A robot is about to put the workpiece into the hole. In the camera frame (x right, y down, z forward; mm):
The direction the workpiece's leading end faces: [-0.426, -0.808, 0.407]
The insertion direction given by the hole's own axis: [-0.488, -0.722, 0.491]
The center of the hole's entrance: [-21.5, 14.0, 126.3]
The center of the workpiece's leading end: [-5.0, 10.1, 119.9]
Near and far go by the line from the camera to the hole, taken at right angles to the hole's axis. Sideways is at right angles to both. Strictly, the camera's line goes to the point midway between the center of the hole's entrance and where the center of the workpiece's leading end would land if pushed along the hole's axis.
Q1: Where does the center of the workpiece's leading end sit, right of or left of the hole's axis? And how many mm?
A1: 15.2 mm right
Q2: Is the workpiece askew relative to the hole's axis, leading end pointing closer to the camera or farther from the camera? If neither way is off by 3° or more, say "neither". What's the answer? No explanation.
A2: Closer
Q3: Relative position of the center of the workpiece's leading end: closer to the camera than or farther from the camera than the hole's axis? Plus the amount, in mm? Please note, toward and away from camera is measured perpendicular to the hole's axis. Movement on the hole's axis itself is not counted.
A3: 5.2 mm closer
